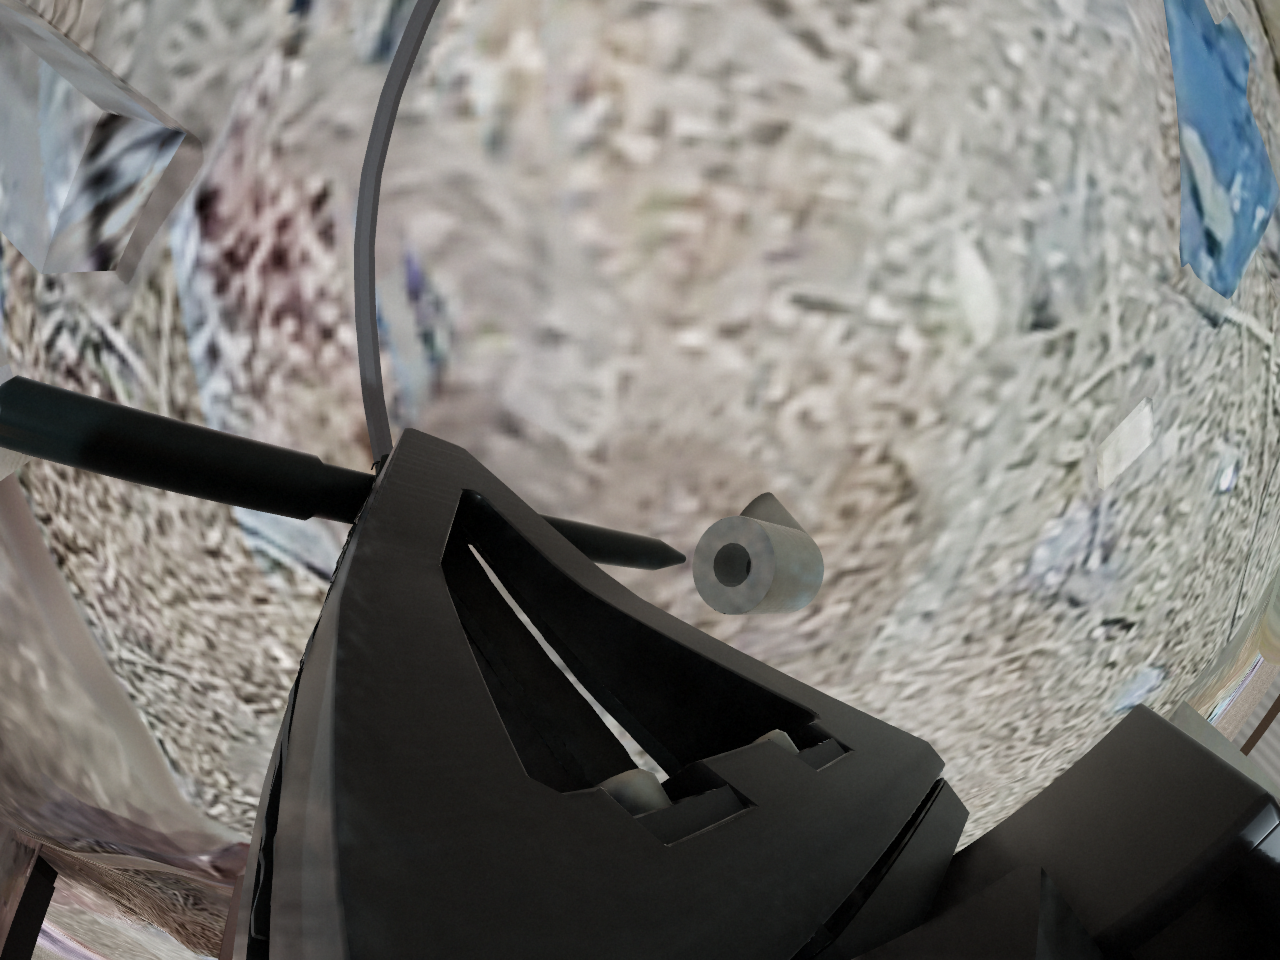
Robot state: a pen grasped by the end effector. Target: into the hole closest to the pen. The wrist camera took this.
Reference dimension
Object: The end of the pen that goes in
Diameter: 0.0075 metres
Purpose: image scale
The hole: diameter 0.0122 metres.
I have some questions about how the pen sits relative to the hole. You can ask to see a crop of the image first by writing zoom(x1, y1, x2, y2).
zoom(560, 410, 790, 640)
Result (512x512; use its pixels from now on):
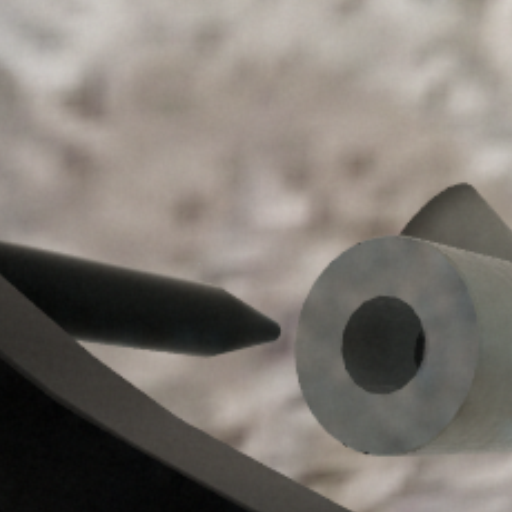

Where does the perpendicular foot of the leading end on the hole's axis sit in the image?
[281, 333]

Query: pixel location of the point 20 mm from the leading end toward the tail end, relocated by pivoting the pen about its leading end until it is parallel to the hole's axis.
[158, 317]

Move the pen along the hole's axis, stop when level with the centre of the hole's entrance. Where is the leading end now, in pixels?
[382, 344]

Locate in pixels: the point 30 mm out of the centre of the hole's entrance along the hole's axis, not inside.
[227, 326]

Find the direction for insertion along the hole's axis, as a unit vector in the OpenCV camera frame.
[0.67, 0.18, 0.72]

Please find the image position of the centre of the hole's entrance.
[382, 344]

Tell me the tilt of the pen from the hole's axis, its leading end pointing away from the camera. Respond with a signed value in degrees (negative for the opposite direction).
4

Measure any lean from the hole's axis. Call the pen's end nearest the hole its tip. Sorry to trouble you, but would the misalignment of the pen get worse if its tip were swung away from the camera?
Yes

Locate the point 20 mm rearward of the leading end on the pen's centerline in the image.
[169, 314]

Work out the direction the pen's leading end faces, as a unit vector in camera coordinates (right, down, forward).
[0.61, 0.20, 0.76]

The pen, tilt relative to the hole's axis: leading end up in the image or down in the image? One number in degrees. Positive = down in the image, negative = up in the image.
1

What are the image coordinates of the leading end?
[281, 332]

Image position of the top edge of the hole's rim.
[388, 295]
